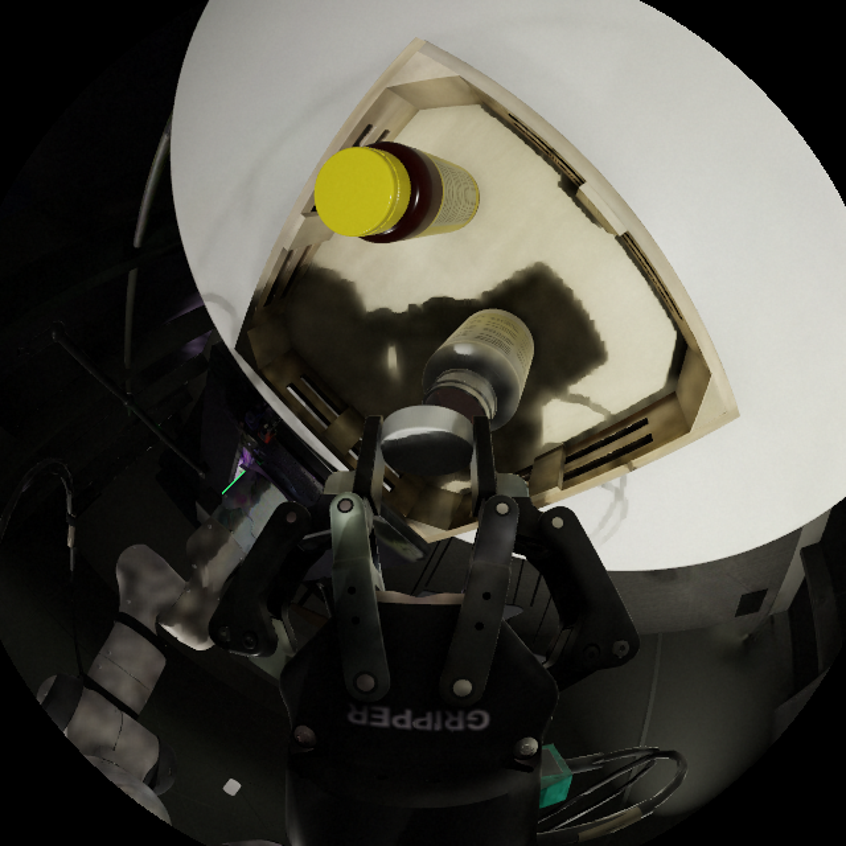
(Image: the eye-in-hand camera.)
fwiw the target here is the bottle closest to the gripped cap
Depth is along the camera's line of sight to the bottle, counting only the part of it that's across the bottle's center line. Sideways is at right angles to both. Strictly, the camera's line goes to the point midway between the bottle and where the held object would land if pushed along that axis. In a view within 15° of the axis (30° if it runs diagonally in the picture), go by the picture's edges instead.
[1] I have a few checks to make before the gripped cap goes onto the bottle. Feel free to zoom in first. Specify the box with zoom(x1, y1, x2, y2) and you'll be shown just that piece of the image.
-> zoom(290, 320, 500, 530)
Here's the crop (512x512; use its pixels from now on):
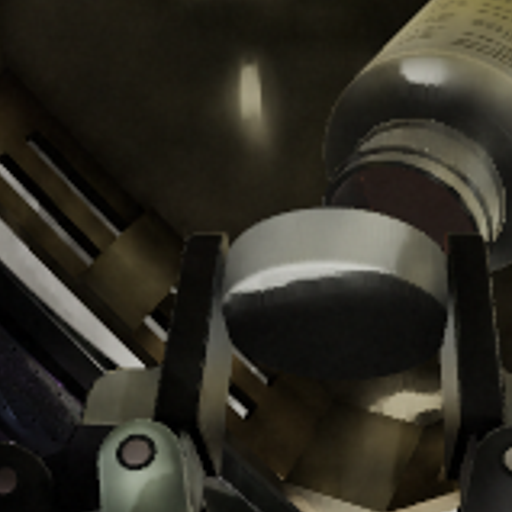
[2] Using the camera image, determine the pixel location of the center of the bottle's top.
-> (399, 235)
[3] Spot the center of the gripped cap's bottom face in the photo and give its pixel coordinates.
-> (337, 277)
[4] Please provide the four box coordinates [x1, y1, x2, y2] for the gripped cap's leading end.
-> [225, 206, 450, 332]
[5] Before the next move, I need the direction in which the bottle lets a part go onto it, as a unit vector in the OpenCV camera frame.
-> [0.40, -0.55, 0.73]
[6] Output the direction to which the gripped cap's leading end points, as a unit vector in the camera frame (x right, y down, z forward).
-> [0.06, -0.82, 0.57]
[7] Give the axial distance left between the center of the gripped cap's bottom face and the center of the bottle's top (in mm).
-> 23.8
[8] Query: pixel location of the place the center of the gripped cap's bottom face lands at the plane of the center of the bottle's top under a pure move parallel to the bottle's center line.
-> (383, 208)
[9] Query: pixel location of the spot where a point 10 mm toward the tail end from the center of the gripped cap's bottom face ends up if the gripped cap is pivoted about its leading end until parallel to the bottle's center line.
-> (314, 311)
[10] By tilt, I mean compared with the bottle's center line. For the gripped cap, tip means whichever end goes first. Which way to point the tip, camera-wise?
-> Away from the camera.
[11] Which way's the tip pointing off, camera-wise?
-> Toward the camera.
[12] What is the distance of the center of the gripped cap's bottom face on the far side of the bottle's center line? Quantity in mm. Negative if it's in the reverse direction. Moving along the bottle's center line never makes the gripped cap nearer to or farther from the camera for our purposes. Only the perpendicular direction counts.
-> -3.7
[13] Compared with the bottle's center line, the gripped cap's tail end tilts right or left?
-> right
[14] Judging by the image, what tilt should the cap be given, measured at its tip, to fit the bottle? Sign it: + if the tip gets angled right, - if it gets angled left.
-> 25°
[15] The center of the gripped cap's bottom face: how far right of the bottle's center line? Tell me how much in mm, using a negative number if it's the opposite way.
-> -5.8
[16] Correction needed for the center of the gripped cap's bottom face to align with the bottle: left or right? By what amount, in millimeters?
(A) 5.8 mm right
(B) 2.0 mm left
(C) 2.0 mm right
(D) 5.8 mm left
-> A
